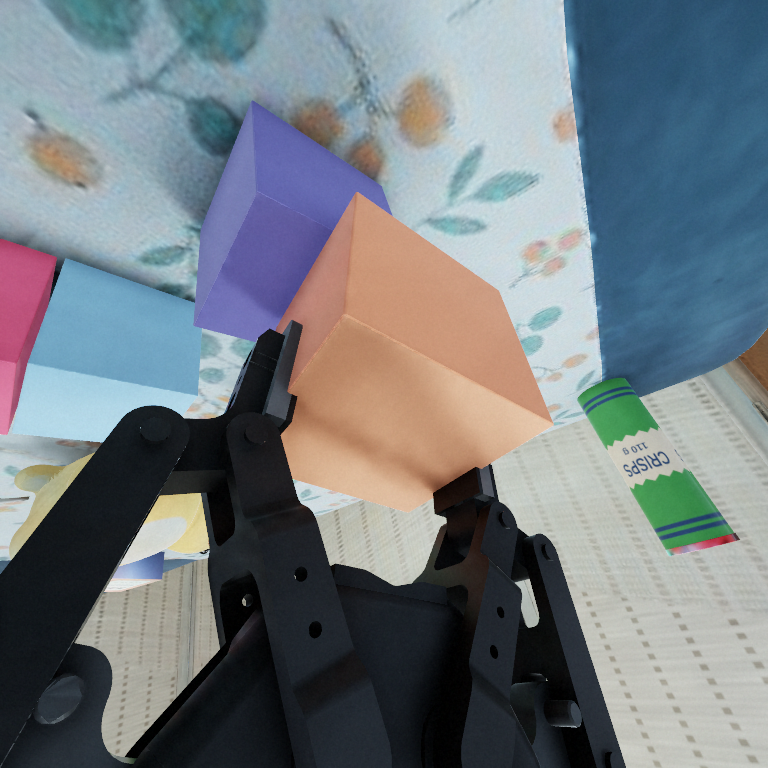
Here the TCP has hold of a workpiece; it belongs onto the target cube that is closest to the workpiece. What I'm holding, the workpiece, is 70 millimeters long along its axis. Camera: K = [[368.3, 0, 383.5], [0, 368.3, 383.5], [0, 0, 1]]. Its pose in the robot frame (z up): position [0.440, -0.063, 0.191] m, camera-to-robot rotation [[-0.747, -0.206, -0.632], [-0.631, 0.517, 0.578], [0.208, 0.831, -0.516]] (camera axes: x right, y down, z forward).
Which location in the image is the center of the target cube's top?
(304, 299)
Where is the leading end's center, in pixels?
(383, 309)
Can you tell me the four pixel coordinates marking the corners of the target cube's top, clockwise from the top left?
(257, 190), (415, 272), (330, 362), (192, 326)
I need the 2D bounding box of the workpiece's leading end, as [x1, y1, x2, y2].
[276, 190, 499, 385]
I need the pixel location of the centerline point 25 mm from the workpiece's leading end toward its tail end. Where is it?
(384, 347)
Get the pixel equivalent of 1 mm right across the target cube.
2.3
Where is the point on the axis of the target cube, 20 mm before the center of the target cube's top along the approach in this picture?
(308, 334)
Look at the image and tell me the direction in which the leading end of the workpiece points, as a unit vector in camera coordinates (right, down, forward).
[-0.01, -0.73, 0.69]
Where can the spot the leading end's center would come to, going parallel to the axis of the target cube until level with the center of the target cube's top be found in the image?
(377, 289)
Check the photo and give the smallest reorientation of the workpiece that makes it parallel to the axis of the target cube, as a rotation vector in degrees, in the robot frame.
[-2, -16, 0]
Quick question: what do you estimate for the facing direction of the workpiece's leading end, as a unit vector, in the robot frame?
[-0.27, 0.03, -0.96]
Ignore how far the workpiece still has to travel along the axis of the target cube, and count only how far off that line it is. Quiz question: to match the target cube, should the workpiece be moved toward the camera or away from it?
Toward it
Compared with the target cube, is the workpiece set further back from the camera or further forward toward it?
Further back
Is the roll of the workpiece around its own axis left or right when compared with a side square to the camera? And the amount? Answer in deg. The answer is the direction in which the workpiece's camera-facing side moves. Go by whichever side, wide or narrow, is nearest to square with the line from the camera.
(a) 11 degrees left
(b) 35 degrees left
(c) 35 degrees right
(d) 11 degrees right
c
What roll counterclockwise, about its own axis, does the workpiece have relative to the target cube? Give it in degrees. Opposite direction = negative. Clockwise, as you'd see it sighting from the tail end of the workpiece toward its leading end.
+3
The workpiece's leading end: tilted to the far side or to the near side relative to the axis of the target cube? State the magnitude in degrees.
12 degrees to the far side
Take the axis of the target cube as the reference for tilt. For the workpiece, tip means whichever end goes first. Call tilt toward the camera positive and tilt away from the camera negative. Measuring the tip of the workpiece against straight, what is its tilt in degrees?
-12°
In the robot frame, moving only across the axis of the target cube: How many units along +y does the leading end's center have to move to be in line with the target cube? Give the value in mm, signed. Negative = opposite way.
+21
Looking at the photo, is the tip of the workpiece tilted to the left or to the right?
To the right.
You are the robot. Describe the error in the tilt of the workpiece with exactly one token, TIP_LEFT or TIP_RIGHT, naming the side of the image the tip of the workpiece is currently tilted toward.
TIP_RIGHT
